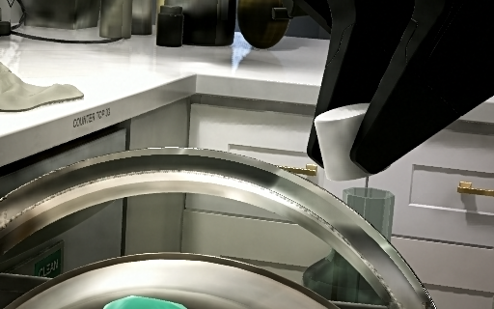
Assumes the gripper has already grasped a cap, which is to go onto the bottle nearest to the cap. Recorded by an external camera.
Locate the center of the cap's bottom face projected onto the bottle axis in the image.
[370, 170]
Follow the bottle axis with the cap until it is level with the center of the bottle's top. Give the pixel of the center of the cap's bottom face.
[357, 193]
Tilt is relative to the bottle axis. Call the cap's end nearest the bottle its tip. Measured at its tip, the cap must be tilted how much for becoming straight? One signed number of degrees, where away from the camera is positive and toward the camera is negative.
-3.7°
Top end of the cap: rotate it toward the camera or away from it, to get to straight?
Away
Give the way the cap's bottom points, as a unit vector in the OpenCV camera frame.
[0.23, 0.95, 0.21]
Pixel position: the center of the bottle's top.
[368, 192]
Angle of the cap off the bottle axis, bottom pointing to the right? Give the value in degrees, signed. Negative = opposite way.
+16.9
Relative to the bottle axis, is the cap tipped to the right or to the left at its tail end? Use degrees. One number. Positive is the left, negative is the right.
+16.9
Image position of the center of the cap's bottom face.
[359, 170]
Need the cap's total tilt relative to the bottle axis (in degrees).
17.3 degrees
